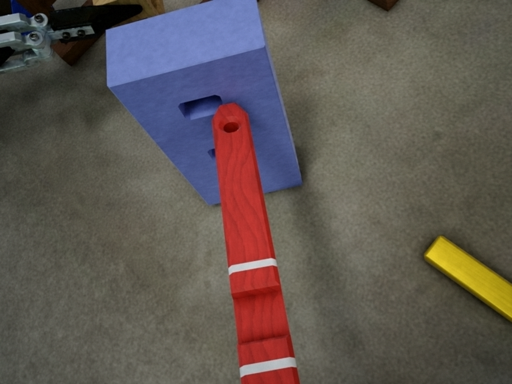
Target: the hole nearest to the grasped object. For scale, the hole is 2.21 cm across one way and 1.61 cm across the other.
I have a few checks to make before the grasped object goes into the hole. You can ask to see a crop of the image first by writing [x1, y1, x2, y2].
[150, 90, 330, 270]
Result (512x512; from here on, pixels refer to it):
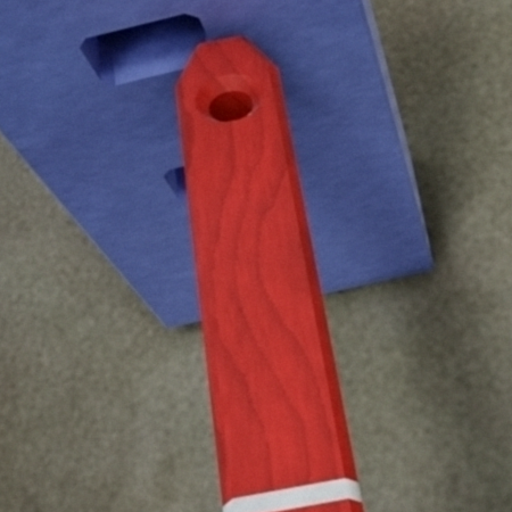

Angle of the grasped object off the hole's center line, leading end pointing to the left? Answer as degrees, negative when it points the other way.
0

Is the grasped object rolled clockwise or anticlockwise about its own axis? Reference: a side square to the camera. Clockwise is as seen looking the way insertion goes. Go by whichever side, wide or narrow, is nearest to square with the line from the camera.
anticlockwise

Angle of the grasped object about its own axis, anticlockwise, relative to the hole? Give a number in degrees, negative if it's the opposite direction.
-7

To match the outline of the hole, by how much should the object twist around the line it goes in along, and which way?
Anticlockwise, 7°.

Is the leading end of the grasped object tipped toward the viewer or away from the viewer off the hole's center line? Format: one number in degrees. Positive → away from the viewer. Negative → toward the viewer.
16
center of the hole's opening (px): (148, 50)
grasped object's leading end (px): (225, 60)
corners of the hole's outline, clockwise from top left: (74, 41), (195, 10), (219, 60), (105, 87)
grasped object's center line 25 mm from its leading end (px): (239, 155)
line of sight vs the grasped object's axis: 40°
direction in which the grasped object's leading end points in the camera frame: [-0.14, -0.75, 0.64]
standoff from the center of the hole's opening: 4.0 mm
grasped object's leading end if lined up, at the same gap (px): (151, 69)
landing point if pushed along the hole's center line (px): (222, 41)
